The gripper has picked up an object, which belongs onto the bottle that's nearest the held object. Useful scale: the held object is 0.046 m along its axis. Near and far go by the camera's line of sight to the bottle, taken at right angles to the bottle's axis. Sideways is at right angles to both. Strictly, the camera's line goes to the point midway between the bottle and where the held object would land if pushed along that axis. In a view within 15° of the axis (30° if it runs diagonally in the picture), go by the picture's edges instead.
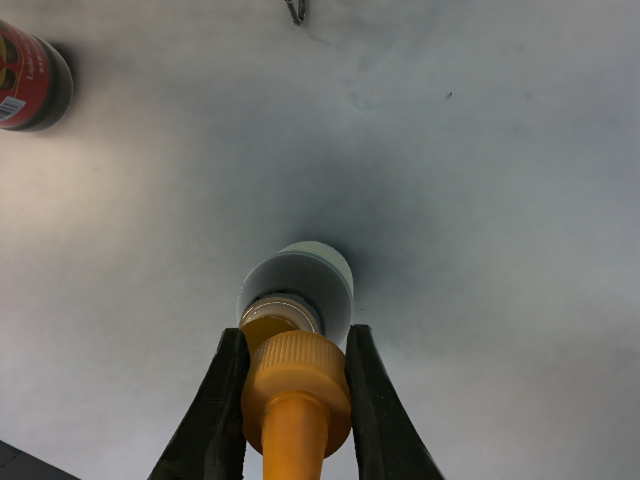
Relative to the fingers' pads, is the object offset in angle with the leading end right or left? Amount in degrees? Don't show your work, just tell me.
right, 1°
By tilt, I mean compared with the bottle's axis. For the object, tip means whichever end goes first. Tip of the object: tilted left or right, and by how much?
Left by 8°
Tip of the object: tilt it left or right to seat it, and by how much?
Right by 8°
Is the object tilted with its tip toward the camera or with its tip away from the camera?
It's tilted 8° with its tip toward the camera.
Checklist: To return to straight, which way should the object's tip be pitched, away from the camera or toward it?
The tip should be pitched 8° away from the camera.
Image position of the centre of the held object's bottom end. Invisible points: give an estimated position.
[299, 377]
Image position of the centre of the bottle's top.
[268, 354]
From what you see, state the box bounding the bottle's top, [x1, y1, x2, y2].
[231, 317, 305, 391]
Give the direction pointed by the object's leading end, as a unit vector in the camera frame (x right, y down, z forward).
[0.00, -0.25, 0.97]
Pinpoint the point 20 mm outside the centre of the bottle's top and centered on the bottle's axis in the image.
[255, 377]
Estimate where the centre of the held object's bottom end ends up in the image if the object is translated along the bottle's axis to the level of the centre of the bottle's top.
[304, 361]
